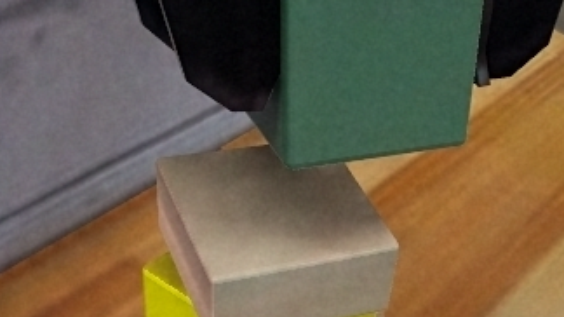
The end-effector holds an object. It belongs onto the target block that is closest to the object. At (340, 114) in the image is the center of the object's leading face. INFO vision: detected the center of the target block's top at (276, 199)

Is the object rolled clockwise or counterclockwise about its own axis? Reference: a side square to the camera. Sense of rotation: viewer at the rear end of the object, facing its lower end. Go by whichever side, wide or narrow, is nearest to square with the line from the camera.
Counterclockwise
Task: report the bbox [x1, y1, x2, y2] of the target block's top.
[153, 134, 402, 281]
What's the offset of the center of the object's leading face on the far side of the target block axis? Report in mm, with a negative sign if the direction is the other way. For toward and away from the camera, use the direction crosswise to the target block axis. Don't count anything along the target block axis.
4.0
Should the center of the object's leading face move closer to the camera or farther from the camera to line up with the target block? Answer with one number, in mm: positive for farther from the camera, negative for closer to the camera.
-4.0
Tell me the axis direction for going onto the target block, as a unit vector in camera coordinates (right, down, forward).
[-0.19, 0.71, 0.68]
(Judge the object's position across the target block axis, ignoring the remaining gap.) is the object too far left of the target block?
no
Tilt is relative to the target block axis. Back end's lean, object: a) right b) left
b
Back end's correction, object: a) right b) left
a
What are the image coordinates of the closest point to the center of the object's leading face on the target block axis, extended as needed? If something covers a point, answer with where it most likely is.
(280, 122)
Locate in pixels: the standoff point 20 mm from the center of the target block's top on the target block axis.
(283, 85)
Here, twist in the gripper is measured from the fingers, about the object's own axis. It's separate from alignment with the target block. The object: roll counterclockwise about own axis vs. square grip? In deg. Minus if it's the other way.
0
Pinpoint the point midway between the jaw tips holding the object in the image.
(349, 67)
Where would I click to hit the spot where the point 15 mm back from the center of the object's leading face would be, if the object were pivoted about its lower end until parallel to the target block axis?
(351, 20)
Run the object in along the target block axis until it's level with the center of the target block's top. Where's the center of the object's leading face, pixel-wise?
(331, 190)
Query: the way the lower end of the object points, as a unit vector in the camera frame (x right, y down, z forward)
[-0.11, 0.80, 0.59]
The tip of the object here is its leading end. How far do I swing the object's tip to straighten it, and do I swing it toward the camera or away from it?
8°, away from the camera
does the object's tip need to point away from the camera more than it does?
yes
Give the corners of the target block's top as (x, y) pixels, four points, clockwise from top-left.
(153, 155), (329, 134), (402, 245), (209, 281)
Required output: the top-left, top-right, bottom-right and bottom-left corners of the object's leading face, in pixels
(219, 83), (382, 67), (469, 148), (286, 174)
